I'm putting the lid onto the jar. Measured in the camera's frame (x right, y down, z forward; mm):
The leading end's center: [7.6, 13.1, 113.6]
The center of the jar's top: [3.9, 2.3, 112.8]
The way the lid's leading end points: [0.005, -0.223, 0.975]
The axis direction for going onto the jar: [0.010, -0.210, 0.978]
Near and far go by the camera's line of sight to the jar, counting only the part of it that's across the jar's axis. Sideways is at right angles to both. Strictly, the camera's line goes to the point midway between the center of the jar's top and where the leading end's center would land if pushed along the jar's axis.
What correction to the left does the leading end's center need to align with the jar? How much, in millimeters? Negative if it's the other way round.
2.2

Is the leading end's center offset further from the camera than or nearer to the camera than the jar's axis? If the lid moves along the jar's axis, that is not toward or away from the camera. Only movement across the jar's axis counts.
Further

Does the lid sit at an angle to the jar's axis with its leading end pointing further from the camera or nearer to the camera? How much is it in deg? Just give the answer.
1° nearer
